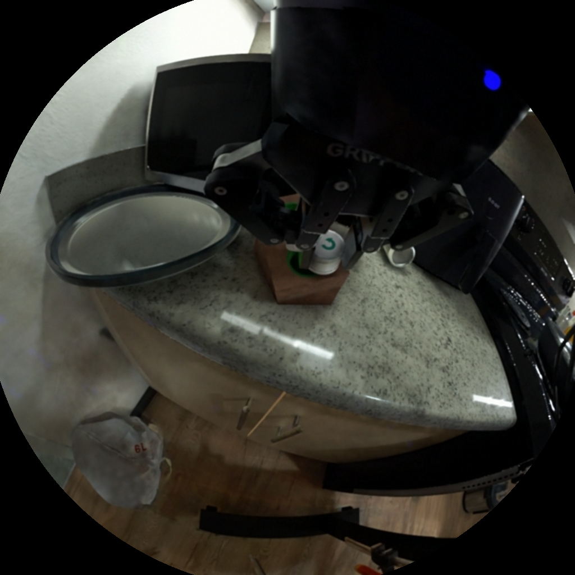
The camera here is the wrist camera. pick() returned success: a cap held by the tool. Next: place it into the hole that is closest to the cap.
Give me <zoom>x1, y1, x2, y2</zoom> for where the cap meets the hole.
<zoom>260, 190, 370, 300</zoom>
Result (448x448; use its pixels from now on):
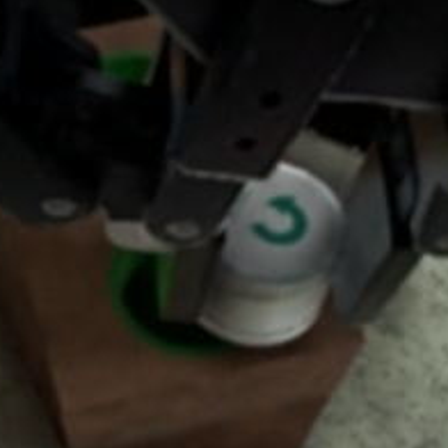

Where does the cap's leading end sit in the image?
[251, 282]

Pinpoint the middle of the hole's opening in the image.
[193, 280]

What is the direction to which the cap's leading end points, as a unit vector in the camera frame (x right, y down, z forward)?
[-0.02, 0.41, 0.91]

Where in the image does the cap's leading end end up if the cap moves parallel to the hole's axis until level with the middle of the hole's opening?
[247, 297]

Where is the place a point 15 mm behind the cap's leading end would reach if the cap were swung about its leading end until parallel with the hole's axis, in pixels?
[260, 247]

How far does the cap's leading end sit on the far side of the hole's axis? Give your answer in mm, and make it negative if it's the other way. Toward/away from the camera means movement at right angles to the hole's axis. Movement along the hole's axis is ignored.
-1.5

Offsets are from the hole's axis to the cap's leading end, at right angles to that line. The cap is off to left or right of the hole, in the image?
Right

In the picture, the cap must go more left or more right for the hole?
More left

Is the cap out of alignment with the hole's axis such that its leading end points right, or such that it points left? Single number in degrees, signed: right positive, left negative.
-1

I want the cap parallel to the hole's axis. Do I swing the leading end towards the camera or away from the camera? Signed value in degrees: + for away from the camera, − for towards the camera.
6

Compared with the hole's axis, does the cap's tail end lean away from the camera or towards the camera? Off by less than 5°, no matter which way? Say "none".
Away
